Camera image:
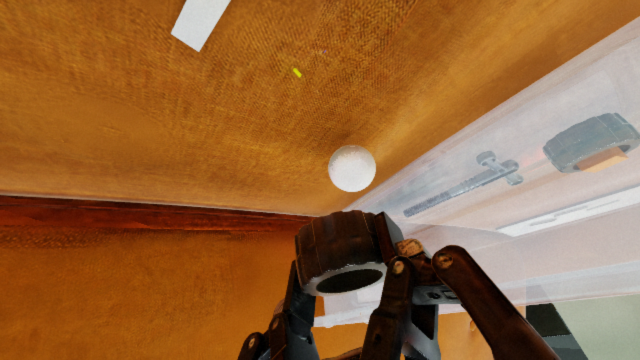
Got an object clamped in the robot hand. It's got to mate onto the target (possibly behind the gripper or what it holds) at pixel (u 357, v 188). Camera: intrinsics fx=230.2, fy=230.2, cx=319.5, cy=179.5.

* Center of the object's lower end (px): [338, 234]
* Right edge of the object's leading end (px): [382, 222]
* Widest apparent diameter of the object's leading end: 90 px
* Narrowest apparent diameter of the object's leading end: 41 px
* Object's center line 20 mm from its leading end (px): [345, 263]
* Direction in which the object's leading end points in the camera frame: [-0.16, -0.75, 0.64]
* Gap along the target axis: 29.8 mm
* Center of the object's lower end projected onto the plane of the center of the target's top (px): [329, 196]
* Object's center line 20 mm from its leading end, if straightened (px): [345, 264]
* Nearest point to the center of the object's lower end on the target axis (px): [370, 225]

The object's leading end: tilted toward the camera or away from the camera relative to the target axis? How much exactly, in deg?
8 degrees away

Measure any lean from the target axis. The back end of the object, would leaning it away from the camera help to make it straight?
Yes
